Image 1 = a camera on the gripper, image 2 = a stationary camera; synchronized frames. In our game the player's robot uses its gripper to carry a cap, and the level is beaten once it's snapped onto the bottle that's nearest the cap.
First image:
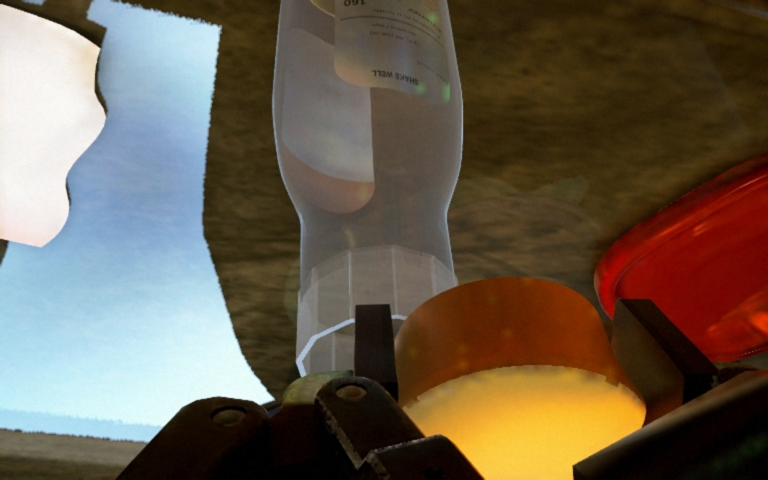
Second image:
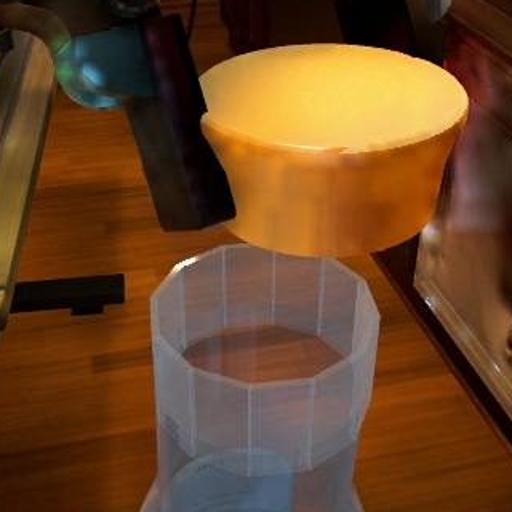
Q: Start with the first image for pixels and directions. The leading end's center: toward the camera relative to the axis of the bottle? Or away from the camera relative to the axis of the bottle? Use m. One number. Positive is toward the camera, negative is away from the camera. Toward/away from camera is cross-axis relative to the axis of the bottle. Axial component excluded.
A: 0.0135
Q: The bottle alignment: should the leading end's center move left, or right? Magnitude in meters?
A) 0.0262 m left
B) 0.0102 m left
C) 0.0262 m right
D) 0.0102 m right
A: A
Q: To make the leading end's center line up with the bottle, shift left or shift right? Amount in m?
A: left, 0.0262 m
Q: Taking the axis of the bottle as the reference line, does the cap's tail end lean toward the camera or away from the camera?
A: toward
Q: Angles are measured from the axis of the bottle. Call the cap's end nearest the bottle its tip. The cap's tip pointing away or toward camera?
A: away
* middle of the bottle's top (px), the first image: (383, 364)
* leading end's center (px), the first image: (497, 344)
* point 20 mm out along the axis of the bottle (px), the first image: (387, 442)
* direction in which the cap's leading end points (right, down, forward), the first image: [-0.03, -0.72, 0.70]
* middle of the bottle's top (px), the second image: (263, 305)
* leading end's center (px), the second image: (322, 197)
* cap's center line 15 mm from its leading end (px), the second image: (323, 129)
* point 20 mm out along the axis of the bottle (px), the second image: (264, 210)
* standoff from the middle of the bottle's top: 0.0063 m
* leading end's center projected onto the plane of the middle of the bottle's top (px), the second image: (320, 222)
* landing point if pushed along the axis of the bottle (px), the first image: (493, 321)
